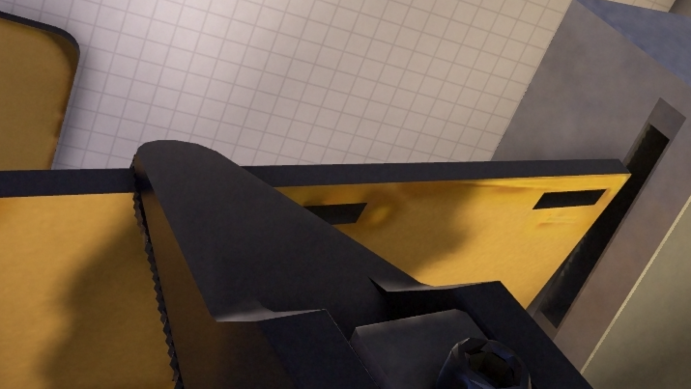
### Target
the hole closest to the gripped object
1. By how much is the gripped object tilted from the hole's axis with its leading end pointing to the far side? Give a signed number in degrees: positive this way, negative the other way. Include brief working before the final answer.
Leading end at (564, 246)
50 mm back along its center line: (271, 283)
If it were straight, that would be at (277, 281)
The difference has a component of 6.3 px to the far side
At about 4.7 px/mm, that's 6.3 / 4.7 = 1.3 mm
Its rear end leans asin(1.3 / 50) = 1° that way, so its leading end points to the near side
So: -1

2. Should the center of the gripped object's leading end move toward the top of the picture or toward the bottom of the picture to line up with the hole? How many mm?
Up, 1.9 mm

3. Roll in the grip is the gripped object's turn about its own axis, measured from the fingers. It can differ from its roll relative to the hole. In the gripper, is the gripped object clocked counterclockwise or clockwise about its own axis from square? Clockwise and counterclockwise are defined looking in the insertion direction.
Clockwise

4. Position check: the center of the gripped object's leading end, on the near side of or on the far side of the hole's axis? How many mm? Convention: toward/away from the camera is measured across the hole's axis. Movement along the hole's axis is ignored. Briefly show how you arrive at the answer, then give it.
Leading end at (564, 246), hole at (600, 230)
Gap along the axis ≈ 3.1 mm
Pushed straight in, it lands at (577, 245)
Its miss has a component of 25.4 px to the far side
Scale that way ≈ 5.07 px/mm
Offset = 25.4 / 5.07 = 5.0 mm
So: Far side, 5.0 mm

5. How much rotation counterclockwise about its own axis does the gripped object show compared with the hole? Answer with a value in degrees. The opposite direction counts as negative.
-9

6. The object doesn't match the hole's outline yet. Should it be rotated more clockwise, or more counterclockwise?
It should be rotated more counterclockwise.

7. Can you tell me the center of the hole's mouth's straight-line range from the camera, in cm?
13.5 cm

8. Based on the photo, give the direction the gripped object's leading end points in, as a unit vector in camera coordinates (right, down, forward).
[0.72, 0.02, 0.69]

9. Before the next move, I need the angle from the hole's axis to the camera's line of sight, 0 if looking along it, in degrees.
38°

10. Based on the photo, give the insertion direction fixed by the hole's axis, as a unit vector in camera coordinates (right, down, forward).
[0.70, 0.03, 0.71]
